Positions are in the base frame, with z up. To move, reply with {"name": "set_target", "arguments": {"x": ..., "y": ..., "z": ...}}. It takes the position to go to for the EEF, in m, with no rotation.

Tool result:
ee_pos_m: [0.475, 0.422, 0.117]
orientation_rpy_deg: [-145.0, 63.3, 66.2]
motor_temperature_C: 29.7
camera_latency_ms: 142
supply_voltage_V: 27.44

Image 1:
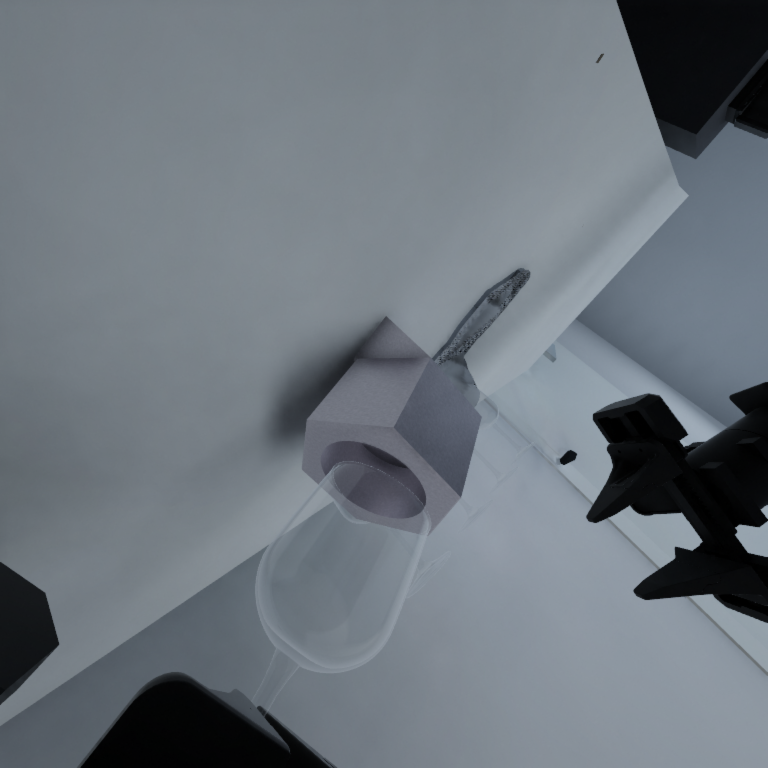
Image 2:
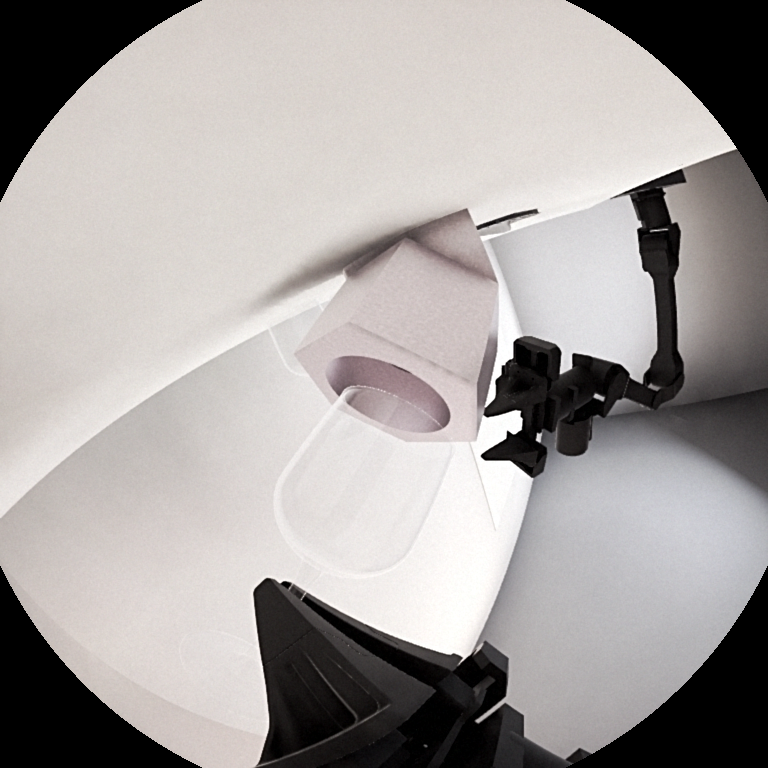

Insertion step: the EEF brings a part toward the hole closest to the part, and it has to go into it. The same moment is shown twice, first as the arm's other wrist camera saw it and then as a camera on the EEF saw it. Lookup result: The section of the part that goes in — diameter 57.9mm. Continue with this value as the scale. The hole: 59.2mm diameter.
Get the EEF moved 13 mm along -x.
{"name": "set_target", "arguments": {"x": 0.462, "y": 0.422, "z": 0.117}}
